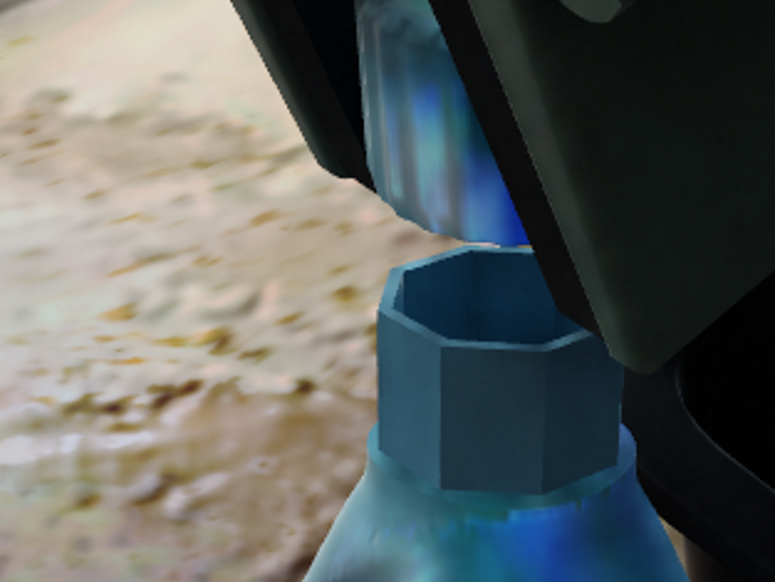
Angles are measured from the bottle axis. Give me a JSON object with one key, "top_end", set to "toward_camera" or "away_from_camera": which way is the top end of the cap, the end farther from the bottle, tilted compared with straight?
{"top_end": "toward_camera"}
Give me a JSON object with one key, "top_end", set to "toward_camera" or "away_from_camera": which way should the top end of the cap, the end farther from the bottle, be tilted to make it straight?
{"top_end": "away_from_camera"}
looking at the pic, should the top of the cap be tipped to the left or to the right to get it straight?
right
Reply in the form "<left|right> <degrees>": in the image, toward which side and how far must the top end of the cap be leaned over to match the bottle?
right 4
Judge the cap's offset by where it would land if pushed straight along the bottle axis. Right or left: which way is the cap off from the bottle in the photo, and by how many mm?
Right, 3 mm
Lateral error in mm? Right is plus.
3 mm
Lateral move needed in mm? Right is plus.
-3 mm
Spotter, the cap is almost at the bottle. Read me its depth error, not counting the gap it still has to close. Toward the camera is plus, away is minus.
+10 mm
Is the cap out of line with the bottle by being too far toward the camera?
Yes
